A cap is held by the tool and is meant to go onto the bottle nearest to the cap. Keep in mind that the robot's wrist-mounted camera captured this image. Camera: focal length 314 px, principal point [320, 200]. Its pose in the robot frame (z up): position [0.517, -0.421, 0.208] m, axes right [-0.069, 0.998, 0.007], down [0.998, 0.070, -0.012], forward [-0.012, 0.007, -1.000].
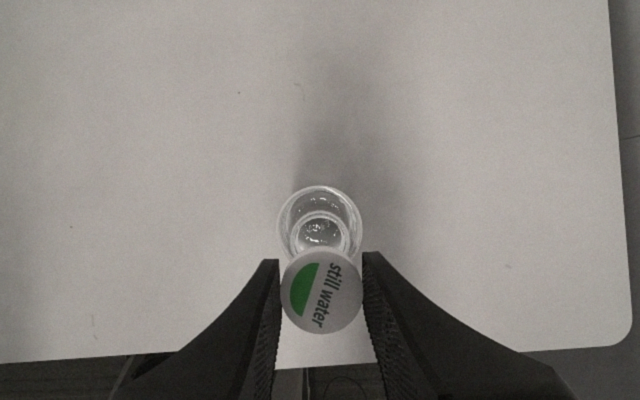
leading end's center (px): [321, 284]
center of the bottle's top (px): [320, 242]
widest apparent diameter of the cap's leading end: 78 px
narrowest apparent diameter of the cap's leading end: 77 px
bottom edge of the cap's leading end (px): [321, 323]
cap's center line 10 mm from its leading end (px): [321, 292]
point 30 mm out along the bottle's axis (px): [320, 253]
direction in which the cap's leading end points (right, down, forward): [0.00, -0.01, 1.00]
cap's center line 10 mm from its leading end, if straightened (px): [321, 291]
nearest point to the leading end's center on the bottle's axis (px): [320, 246]
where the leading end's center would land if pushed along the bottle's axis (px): [321, 277]

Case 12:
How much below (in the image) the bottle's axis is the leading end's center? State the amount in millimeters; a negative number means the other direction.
15.4

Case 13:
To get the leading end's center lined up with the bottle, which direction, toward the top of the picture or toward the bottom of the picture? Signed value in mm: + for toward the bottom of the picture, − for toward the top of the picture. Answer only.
-15.4

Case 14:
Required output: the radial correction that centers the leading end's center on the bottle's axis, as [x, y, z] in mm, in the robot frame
[-15.3, -1.5, 0.0]

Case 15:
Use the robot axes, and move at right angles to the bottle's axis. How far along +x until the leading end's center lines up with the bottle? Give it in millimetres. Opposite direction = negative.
-15.3

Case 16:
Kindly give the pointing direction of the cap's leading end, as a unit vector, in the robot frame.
[-0.02, 0.00, -1.00]
